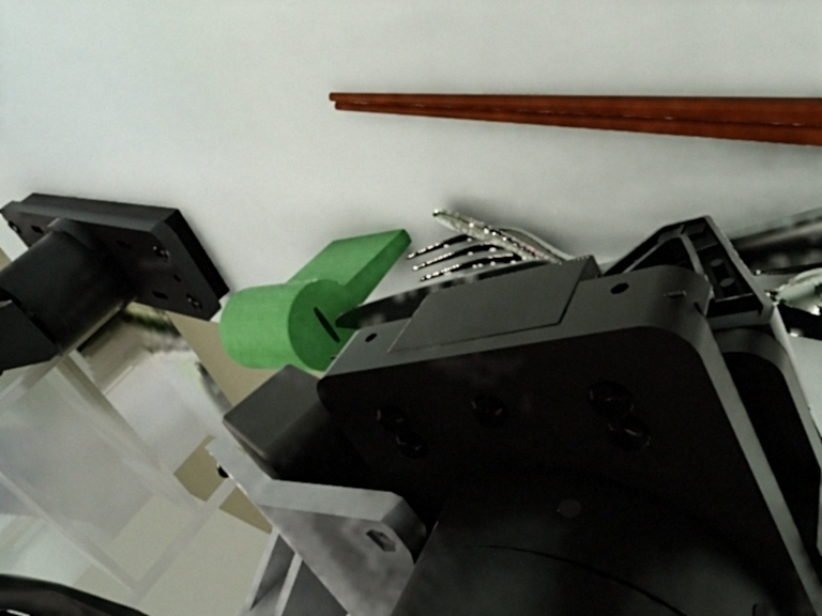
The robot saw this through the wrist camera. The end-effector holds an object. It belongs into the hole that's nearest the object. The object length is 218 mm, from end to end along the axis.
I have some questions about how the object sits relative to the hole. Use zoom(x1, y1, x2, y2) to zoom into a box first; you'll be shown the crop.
zoom(270, 230, 430, 390)
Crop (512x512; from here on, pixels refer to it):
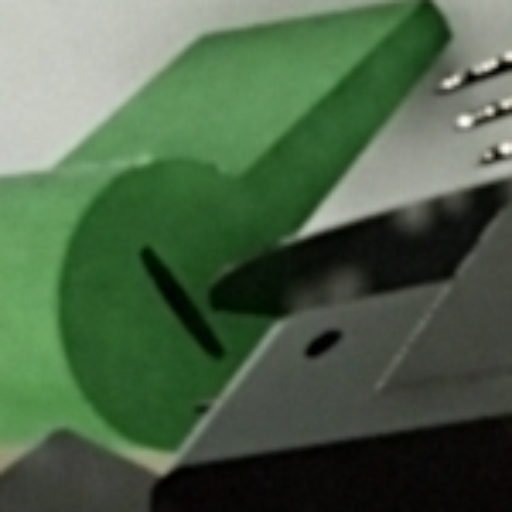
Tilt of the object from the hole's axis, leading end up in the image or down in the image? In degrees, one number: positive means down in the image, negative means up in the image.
+6.6
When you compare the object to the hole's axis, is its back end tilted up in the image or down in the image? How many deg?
6.6° up
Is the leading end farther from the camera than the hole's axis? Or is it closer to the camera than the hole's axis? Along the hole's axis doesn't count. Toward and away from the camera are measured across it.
farther
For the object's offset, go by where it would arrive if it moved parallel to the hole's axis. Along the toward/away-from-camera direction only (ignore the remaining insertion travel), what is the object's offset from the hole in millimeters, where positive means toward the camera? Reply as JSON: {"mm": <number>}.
{"mm": -2}
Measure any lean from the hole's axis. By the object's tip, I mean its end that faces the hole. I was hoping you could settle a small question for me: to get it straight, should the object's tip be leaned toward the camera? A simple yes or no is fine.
No
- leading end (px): [209, 302]
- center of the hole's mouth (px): [182, 305]
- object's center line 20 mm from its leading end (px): [325, 278]
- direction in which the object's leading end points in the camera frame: [-0.74, 0.15, 0.65]
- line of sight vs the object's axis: 43.0°
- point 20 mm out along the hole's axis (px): [285, 302]
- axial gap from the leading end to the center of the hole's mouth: 3 mm
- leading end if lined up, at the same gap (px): [196, 305]
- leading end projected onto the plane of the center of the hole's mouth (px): [194, 302]
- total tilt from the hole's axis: 8.6°
